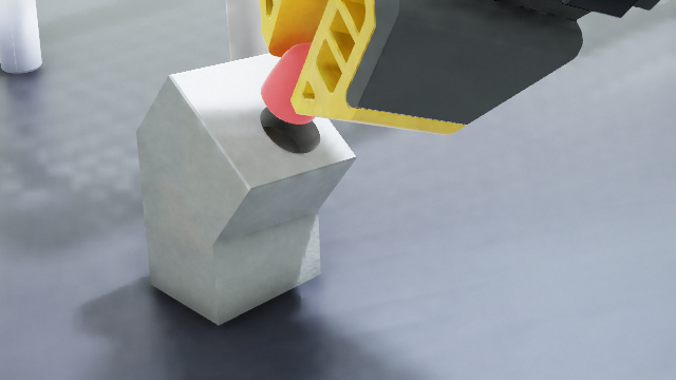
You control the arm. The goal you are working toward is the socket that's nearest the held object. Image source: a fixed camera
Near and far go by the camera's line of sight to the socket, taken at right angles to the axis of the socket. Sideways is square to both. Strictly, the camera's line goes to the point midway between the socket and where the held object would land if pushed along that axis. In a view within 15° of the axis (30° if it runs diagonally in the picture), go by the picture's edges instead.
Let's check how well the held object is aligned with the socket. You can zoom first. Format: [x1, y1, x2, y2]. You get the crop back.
[170, 40, 340, 210]
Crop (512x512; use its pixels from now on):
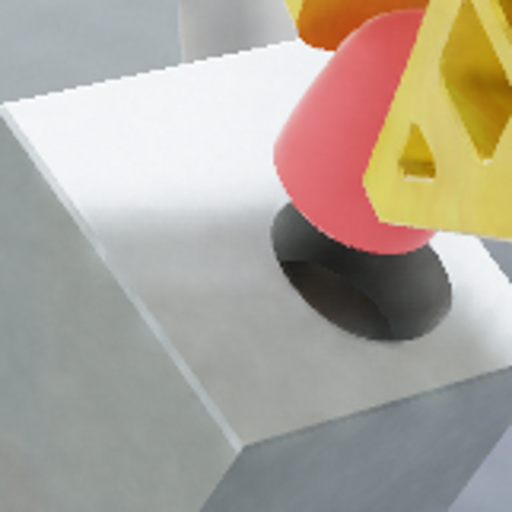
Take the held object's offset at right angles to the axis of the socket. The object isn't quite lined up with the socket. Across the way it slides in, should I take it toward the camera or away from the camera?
away
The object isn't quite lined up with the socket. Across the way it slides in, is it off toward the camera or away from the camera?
toward
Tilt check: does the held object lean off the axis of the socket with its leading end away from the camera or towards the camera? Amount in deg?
towards, 1°
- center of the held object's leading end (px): (355, 186)
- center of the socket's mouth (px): (362, 264)
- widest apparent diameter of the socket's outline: 199 px
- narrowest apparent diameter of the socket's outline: 128 px
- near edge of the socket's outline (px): (326, 320)
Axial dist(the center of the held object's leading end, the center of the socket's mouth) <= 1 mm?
no
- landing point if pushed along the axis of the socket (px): (302, 266)
